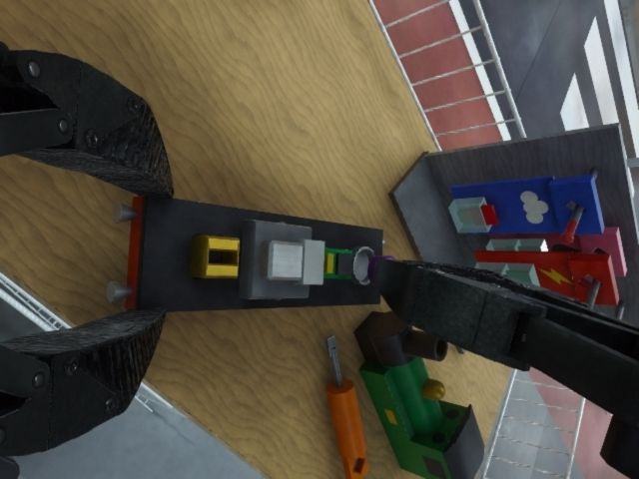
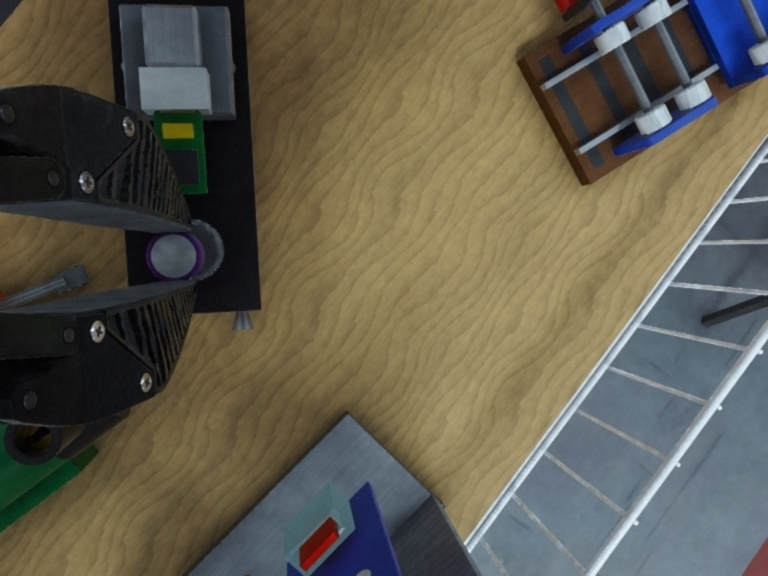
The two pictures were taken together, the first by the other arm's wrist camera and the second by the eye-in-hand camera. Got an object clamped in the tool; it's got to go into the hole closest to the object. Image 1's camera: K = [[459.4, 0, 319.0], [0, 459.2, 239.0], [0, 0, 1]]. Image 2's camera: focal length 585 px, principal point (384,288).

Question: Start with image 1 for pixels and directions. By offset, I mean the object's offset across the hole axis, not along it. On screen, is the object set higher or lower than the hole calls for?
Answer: lower
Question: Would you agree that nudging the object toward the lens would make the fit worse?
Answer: No
